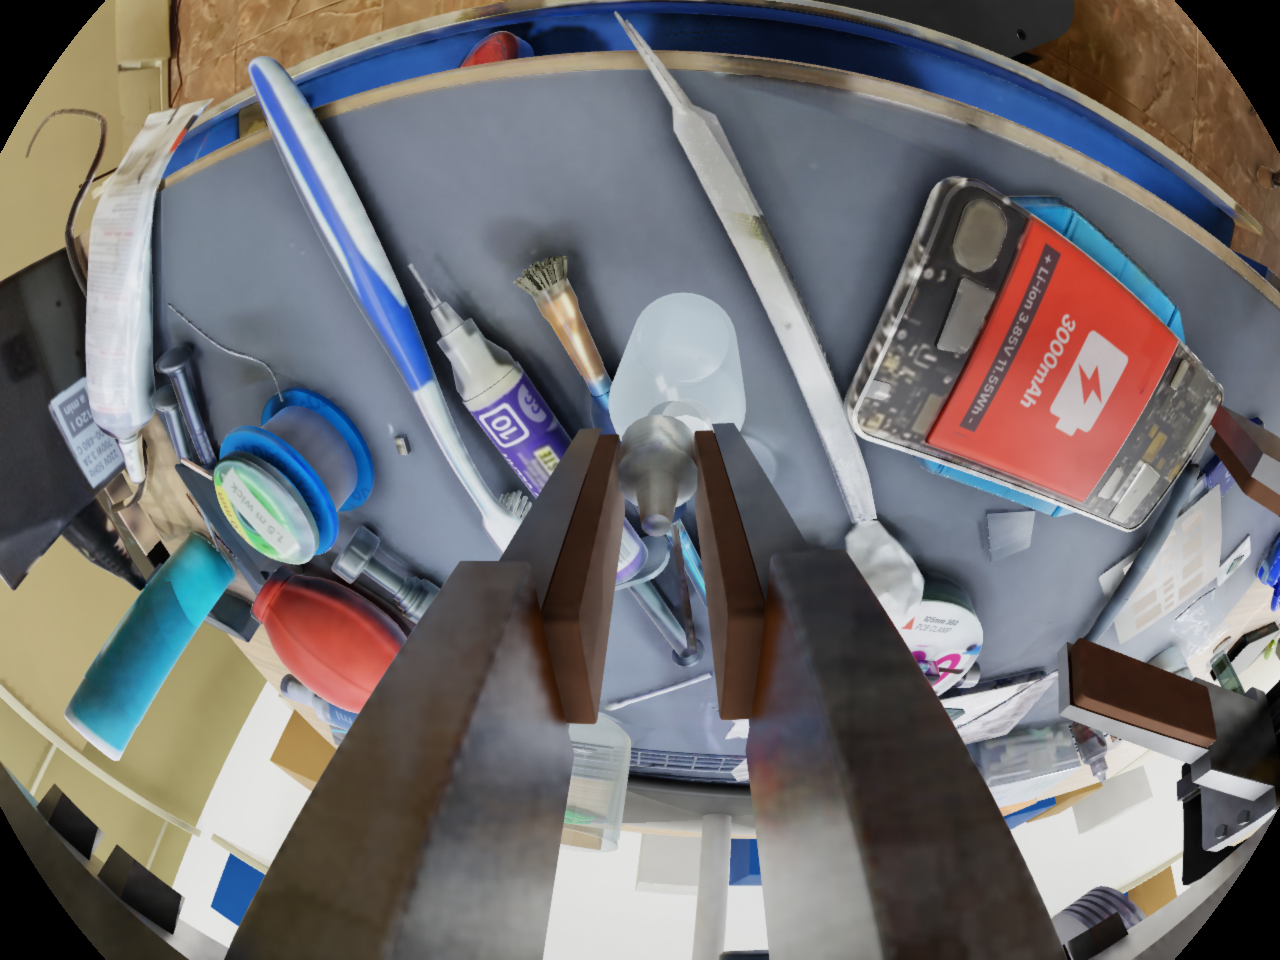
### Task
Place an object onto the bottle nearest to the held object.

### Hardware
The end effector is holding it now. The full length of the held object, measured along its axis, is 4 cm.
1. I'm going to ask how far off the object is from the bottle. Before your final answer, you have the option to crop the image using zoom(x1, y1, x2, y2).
zoom(510, 350, 750, 590)
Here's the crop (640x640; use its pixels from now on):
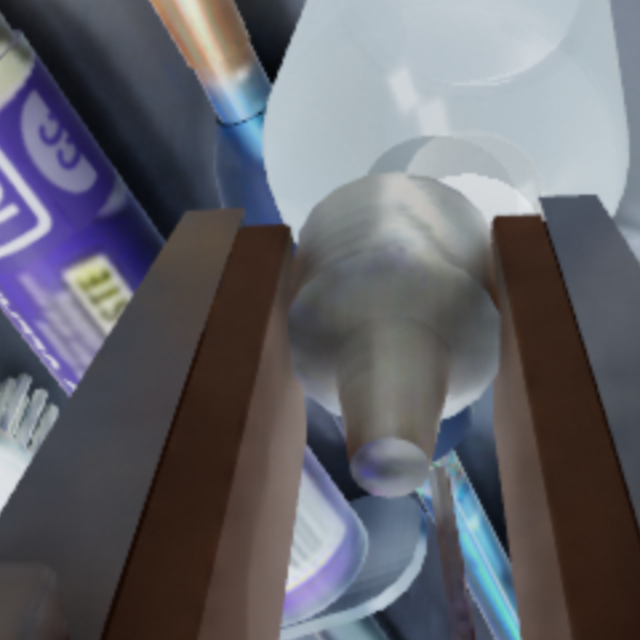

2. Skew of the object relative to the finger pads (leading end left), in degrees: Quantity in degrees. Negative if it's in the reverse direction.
-1

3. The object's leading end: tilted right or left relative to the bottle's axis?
left

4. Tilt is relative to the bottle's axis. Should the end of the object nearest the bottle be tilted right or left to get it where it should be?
right

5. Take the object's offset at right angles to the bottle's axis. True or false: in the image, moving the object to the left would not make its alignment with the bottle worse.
False

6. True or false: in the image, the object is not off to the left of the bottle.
False

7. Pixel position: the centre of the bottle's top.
[469, 237]

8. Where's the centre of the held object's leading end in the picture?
[396, 260]

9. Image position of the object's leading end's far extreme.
[389, 342]

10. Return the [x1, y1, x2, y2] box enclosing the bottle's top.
[395, 174, 542, 298]

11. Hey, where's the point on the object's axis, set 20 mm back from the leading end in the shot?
[389, 470]

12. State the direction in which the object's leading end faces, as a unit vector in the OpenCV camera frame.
[0.05, -0.59, 0.80]

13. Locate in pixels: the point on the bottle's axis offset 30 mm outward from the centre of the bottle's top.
[447, 572]

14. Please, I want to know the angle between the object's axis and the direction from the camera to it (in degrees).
33

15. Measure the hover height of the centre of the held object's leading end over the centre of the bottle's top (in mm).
3.3

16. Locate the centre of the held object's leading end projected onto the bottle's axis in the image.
[467, 265]

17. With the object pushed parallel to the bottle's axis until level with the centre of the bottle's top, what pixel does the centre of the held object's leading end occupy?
[399, 233]
